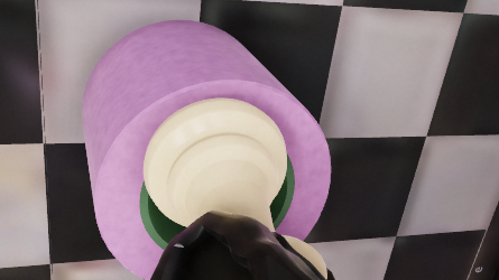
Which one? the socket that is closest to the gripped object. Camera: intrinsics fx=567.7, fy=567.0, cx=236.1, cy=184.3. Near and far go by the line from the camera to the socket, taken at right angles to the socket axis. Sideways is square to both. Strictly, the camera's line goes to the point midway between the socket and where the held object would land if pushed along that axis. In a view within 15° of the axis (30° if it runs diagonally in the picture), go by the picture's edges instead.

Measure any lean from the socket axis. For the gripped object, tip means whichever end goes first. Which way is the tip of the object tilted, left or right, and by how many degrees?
Right, 4 degrees

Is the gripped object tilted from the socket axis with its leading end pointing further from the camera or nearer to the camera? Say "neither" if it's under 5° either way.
neither

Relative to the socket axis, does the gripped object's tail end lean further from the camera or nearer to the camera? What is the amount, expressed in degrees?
Further, 2°

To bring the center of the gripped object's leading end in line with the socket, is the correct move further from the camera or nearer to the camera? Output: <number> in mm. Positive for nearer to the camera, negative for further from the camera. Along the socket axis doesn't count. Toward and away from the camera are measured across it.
-8.9

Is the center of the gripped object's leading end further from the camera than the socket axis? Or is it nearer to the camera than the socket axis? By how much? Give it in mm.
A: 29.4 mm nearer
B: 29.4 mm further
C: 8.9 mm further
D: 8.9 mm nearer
D
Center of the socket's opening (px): (219, 197)
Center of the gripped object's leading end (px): (214, 160)
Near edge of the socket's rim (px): (190, 141)
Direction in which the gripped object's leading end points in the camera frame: [-0.23, -0.55, 0.80]
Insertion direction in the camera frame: [-0.28, -0.49, 0.82]
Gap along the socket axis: 1.7 mm
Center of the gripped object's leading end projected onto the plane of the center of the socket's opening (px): (211, 156)
